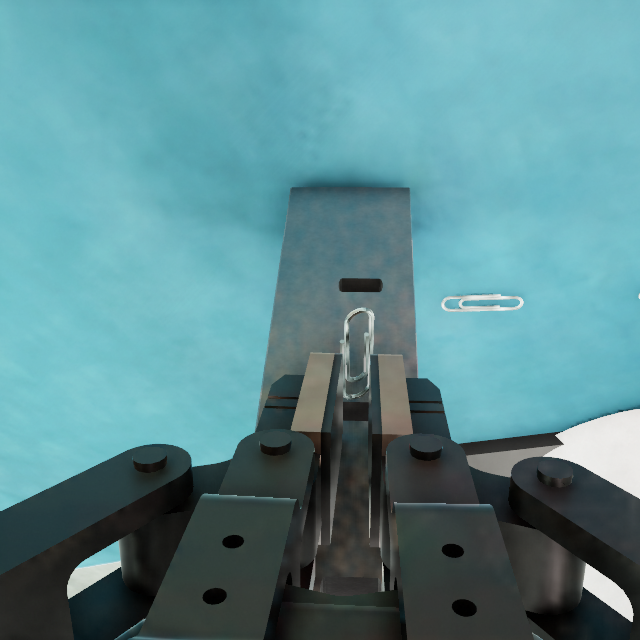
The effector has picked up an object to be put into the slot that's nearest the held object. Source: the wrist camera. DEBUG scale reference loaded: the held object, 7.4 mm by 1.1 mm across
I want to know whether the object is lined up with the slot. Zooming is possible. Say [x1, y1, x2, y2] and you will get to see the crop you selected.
[290, 300, 430, 440]
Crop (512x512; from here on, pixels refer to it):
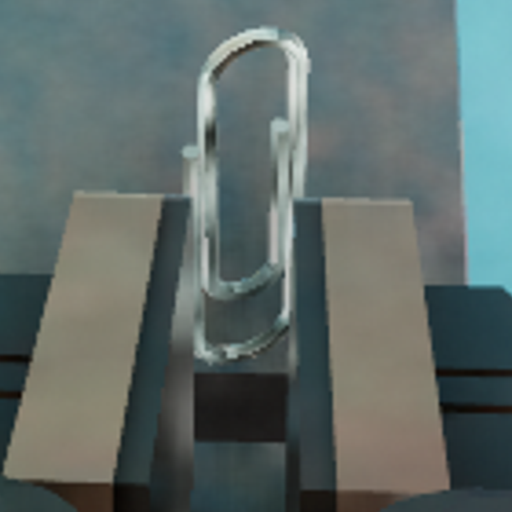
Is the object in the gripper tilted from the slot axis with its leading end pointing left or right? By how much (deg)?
0°
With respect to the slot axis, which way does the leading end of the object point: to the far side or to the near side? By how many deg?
0°
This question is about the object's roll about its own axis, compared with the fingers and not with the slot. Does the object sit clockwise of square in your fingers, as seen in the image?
No
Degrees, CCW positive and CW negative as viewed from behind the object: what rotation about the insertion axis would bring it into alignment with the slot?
-23°
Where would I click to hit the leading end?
[244, 357]
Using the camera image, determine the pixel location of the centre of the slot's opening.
[244, 407]
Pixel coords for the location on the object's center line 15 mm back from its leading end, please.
[244, 195]
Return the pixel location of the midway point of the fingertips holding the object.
[238, 402]
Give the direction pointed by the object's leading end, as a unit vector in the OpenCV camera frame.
[0.03, 0.70, 0.72]
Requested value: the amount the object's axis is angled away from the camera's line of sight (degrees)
38
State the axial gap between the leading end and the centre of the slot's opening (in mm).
2.2
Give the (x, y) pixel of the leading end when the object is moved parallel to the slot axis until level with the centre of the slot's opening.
[244, 379]
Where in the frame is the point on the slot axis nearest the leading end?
[243, 385]
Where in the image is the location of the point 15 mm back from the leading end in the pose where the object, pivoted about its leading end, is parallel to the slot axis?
[242, 195]
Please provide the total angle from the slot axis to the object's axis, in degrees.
0
